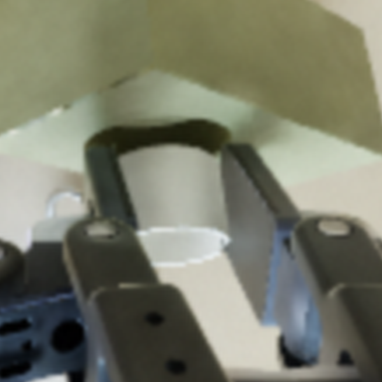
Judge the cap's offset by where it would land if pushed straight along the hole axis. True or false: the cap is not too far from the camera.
False

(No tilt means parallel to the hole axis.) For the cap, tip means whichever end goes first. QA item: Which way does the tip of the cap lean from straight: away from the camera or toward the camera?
The tip leans 6° away from the camera.

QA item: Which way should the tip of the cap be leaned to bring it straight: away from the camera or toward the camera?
The tip should be leaned 6° toward the camera.
